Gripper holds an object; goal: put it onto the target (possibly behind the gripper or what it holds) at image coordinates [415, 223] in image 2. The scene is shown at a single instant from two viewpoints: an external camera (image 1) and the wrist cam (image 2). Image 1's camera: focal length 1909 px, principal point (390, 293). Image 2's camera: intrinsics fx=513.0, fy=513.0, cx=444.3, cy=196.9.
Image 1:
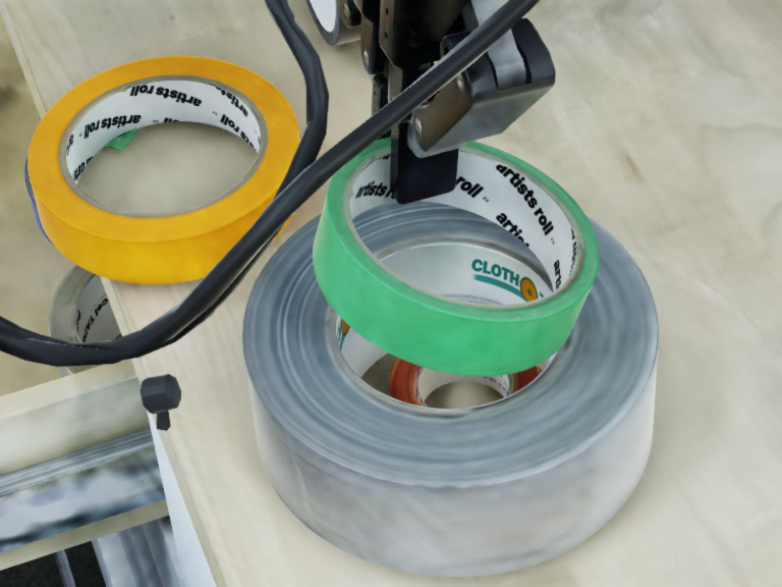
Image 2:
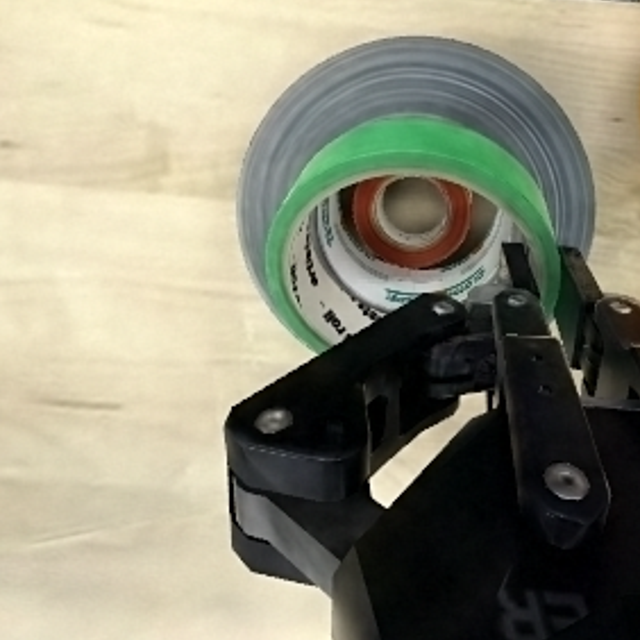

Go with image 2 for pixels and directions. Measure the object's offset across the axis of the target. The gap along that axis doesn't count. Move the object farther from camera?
Yes
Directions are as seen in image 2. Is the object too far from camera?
No
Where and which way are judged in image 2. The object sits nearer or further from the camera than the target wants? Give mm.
Nearer, 1 mm.
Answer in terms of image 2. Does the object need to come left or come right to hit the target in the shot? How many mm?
Left, 2 mm
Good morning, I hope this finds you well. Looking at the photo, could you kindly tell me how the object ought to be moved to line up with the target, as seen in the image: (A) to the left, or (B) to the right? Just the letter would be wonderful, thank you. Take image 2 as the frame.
A
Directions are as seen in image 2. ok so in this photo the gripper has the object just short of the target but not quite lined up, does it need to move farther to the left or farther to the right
farther to the left
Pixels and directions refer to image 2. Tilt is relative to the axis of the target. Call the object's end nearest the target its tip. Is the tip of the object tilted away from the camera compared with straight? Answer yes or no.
no
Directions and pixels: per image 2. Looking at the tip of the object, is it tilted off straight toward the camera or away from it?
Toward
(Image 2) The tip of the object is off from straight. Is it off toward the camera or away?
toward
